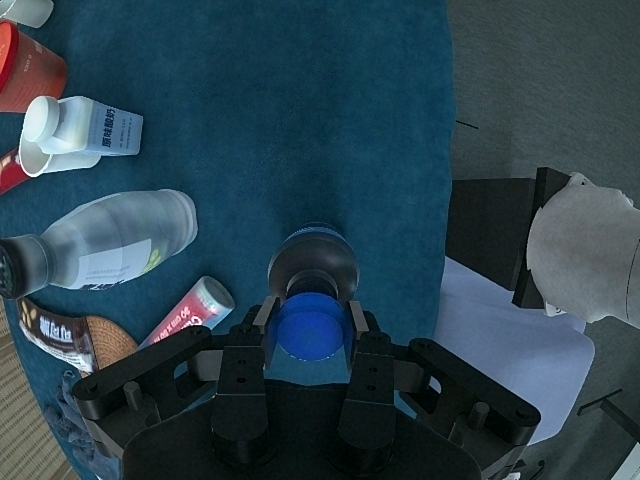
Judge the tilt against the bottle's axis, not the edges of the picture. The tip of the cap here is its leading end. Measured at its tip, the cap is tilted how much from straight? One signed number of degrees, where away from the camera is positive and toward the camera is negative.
-7.3°
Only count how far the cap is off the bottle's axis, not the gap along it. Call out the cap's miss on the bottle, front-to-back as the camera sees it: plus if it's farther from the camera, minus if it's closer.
+7 mm
